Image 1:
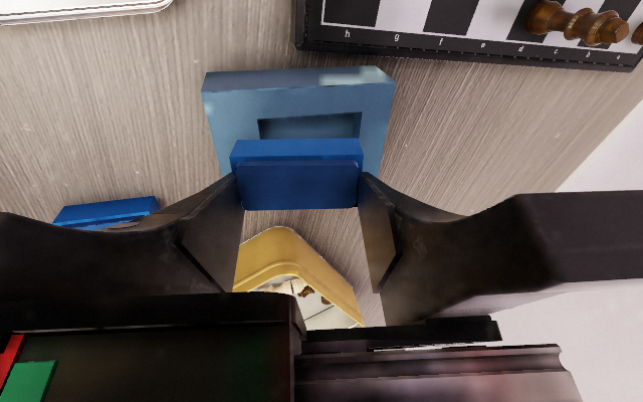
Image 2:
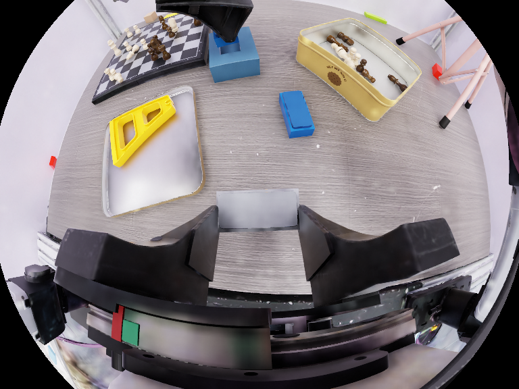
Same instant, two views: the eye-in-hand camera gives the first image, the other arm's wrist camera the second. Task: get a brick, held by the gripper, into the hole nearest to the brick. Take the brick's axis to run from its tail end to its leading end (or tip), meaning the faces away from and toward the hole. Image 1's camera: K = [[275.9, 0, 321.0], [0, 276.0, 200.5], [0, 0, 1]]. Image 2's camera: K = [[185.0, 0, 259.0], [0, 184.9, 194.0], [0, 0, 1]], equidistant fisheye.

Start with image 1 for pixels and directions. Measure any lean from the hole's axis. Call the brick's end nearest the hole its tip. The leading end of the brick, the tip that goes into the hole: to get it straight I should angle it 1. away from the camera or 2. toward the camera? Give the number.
2
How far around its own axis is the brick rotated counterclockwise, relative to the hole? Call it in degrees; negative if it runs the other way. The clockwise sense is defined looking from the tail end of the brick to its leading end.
0
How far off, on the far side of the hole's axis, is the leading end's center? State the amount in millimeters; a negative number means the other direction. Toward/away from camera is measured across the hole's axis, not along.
-4.2
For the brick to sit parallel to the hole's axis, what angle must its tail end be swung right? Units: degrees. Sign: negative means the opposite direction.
9
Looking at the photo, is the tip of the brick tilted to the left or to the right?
To the right.
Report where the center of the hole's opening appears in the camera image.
(311, 139)
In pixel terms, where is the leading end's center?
(299, 165)
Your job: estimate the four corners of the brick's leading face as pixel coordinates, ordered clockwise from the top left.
(236, 139), (358, 137), (353, 187), (246, 189)
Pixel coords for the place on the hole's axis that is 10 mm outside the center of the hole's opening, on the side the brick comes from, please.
(314, 147)
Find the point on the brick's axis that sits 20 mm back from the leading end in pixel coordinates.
(298, 184)
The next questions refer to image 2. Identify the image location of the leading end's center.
(226, 32)
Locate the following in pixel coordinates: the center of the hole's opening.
(228, 42)
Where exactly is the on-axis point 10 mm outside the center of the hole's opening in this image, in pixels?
(228, 38)
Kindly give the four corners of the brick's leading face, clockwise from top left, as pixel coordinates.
(214, 24), (234, 19), (239, 42), (217, 47)
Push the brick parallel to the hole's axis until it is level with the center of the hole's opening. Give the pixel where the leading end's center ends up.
(229, 46)
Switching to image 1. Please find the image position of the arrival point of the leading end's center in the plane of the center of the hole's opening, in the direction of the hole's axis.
(292, 140)
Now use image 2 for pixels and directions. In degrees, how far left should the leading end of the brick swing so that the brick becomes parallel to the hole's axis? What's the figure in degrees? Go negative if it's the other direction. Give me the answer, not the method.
4
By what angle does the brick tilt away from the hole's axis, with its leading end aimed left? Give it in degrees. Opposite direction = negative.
-4
